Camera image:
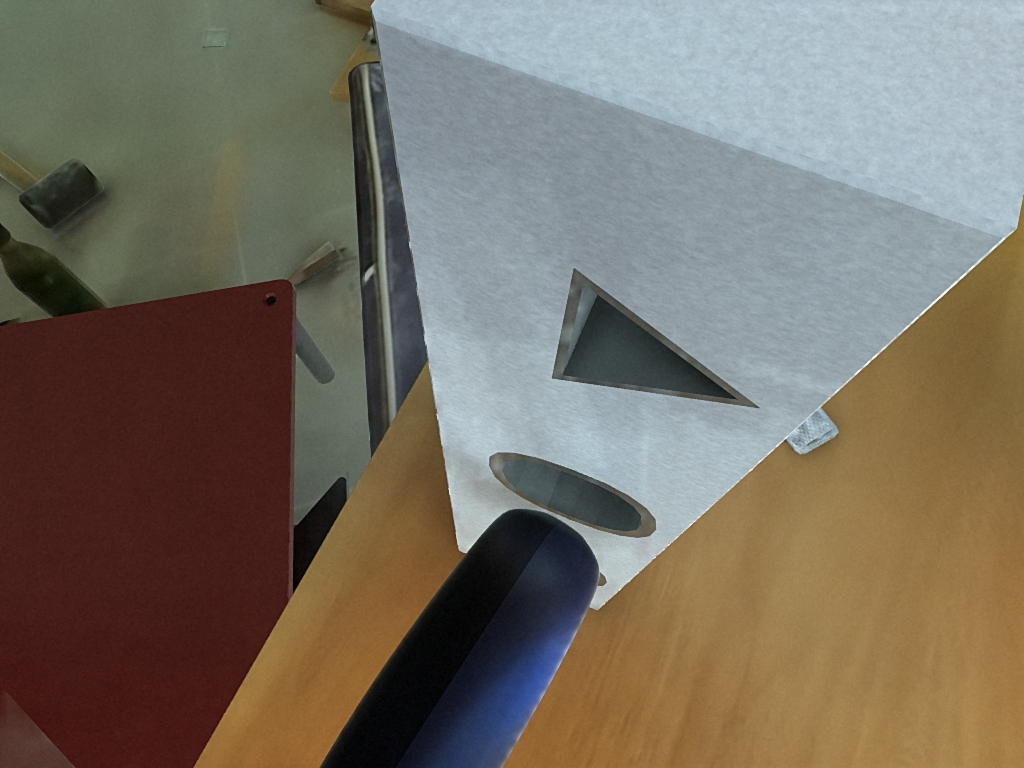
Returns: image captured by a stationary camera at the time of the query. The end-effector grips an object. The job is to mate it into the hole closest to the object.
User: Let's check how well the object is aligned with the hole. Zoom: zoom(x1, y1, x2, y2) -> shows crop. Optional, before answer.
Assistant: zoom(360, 258, 870, 768)
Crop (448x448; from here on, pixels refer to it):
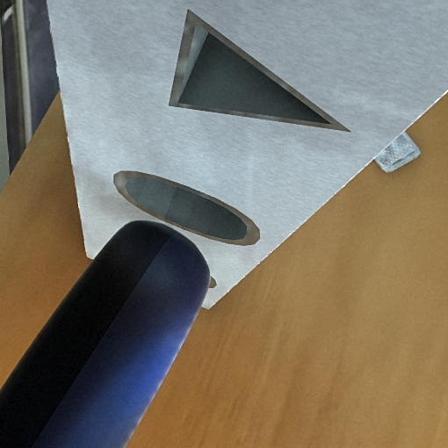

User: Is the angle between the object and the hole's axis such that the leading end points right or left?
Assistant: right

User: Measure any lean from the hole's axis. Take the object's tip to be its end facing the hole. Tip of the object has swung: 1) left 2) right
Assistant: 2

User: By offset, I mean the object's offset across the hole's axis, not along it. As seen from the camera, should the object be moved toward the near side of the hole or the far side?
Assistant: near

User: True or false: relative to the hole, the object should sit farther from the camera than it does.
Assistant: False

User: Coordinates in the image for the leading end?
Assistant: [177, 236]

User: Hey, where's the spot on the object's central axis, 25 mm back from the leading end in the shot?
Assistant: [125, 319]

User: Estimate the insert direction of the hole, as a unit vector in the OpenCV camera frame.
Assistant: [0.39, -0.84, 0.37]

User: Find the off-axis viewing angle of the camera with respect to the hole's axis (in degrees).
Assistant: 74

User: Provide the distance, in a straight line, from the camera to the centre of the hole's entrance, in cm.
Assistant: 18.0 cm

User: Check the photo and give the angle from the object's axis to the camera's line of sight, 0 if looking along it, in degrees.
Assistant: 78

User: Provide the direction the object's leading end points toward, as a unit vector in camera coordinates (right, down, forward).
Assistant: [0.54, -0.78, 0.31]

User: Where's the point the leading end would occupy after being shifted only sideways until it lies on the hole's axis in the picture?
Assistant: [176, 230]

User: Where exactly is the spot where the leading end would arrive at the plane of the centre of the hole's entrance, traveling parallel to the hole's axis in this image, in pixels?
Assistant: [185, 215]

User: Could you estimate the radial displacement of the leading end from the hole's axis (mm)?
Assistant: 5.0
